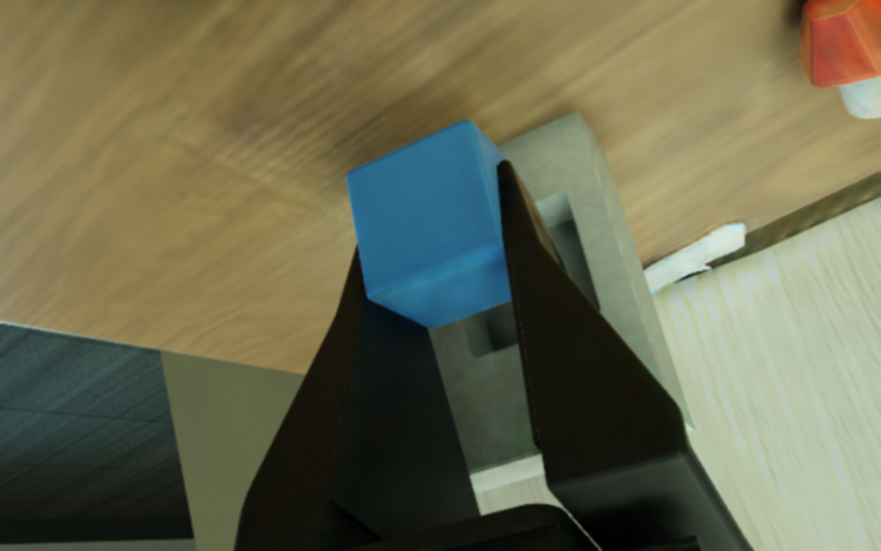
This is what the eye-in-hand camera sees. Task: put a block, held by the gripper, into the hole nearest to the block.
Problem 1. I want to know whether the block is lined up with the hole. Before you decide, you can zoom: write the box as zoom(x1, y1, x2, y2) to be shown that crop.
zoom(350, 40, 750, 440)
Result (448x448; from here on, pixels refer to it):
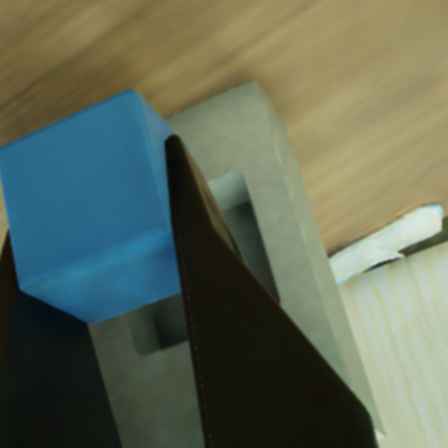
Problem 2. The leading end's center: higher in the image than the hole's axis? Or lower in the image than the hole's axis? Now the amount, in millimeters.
Lower, 4 mm
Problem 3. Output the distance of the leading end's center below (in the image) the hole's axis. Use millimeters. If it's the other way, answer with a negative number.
4
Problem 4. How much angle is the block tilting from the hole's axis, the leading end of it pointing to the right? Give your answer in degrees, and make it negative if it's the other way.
-0.6
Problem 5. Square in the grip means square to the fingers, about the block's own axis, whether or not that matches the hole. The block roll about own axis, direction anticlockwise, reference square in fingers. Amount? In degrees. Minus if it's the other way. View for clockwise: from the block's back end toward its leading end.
1.0
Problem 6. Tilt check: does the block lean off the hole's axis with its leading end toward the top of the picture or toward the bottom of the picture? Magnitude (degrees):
Up, 1.2°
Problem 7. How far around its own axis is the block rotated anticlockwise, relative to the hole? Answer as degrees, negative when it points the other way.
-0.1
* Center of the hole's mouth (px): (189, 262)
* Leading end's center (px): (140, 235)
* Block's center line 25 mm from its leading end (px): (85, 192)
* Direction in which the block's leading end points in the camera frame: [0.44, 0.28, 0.85]
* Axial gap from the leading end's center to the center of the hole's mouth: 29 mm
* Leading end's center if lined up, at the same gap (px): (138, 219)
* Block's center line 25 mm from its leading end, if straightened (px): (84, 190)
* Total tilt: 1.4°
